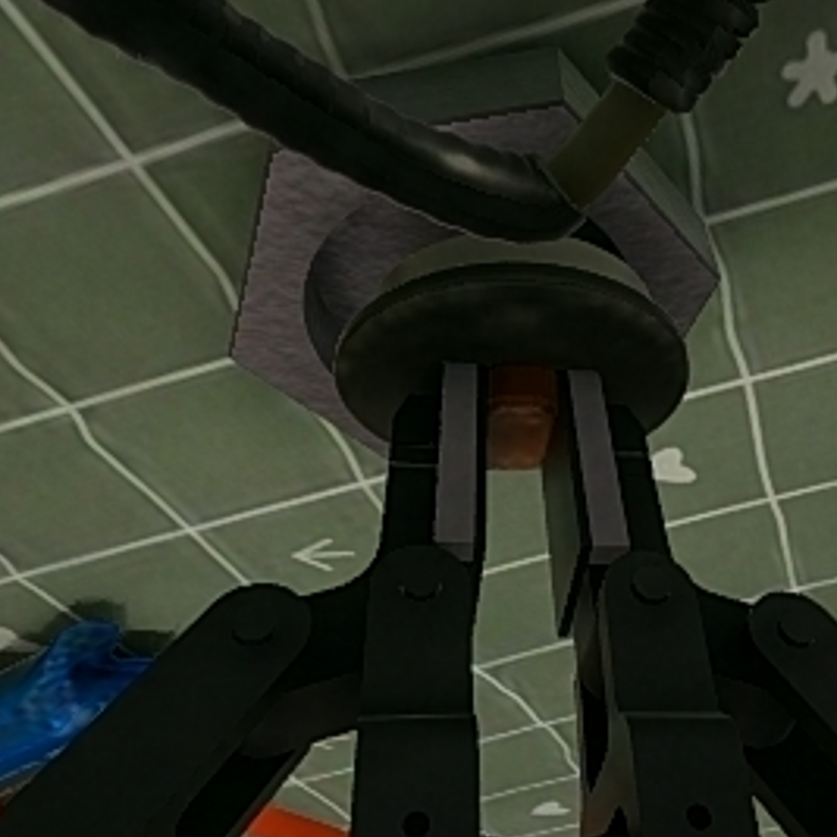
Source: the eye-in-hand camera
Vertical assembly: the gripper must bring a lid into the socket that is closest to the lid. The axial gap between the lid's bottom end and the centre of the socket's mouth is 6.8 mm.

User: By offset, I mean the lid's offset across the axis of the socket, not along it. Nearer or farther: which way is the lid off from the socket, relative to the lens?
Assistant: Nearer
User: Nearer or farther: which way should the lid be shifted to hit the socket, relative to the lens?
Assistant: Farther
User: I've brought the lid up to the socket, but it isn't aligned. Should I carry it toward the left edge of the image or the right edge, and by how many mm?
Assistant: The left edge, 7.4 mm
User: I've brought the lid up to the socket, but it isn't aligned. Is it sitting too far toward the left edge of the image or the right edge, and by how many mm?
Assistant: The right edge, 7.4 mm
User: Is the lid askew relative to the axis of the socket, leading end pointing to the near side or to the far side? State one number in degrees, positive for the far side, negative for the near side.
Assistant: -13
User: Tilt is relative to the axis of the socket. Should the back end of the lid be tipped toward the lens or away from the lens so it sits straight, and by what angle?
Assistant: Toward the lens, 13°
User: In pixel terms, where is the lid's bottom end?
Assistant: (514, 322)
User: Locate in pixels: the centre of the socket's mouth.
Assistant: (473, 319)
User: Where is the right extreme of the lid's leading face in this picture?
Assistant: (652, 323)
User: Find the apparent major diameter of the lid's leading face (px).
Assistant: 282 px
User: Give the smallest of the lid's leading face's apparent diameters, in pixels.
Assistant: 168 px
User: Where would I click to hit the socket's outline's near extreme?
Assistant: (467, 177)
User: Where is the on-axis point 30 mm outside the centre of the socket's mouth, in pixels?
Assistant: (472, 440)
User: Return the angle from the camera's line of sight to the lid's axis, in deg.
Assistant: 53°
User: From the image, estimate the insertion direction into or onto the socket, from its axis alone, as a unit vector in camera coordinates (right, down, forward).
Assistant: [-0.10, -0.69, 0.72]
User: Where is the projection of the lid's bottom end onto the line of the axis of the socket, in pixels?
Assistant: (473, 344)
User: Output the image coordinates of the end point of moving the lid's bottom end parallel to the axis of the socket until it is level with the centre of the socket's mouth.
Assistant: (513, 298)
